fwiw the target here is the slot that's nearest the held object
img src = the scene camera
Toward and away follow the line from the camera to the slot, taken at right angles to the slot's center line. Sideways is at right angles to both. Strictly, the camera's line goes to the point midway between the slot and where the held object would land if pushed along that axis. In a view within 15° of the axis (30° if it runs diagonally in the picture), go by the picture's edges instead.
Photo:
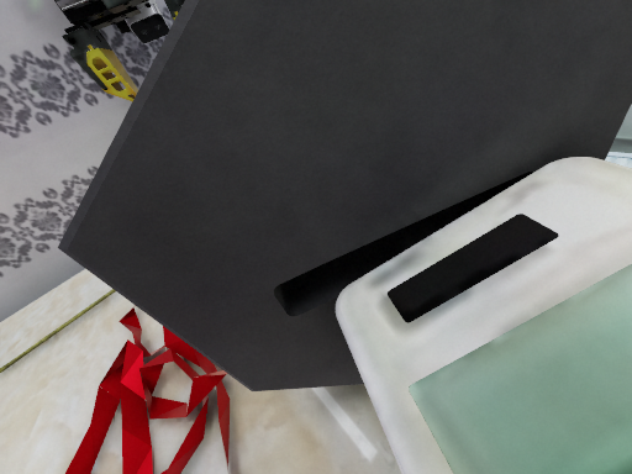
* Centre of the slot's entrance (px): (408,246)
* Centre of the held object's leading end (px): (444,236)
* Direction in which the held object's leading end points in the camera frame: [-0.28, -0.58, 0.77]
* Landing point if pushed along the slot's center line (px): (441,234)
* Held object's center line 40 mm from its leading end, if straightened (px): (597,363)
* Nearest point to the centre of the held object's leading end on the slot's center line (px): (410,248)
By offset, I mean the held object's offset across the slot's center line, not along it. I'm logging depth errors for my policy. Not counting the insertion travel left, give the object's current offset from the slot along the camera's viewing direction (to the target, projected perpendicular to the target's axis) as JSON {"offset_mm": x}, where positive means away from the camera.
{"offset_mm": 6.9}
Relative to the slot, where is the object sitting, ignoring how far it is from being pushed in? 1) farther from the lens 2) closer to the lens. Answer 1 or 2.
1
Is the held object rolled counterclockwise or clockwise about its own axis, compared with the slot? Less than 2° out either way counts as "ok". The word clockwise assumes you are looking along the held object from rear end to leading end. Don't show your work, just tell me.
Counterclockwise
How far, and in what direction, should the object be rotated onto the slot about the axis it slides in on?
11 degrees clockwise
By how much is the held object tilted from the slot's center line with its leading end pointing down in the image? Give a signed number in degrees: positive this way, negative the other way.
-1
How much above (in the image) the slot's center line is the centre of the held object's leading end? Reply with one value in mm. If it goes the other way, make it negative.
9.1
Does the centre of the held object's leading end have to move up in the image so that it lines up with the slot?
No
